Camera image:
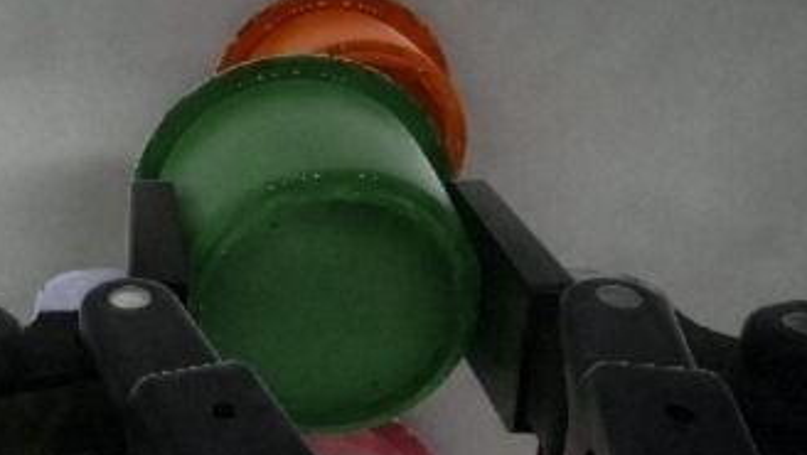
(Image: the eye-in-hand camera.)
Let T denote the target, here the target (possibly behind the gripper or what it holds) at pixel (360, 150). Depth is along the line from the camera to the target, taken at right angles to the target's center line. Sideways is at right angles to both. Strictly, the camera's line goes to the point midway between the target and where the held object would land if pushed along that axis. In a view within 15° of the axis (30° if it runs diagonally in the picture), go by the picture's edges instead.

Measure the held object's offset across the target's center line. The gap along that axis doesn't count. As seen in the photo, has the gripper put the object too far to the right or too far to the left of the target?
It has put it too far to the left.
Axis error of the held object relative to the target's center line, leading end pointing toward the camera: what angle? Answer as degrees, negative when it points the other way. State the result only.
4
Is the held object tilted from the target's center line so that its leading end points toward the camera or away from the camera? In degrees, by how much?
Toward, 4°
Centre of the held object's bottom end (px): (289, 204)
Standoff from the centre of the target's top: 18.5 mm
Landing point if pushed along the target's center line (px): (276, 169)
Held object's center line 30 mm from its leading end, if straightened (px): (318, 278)
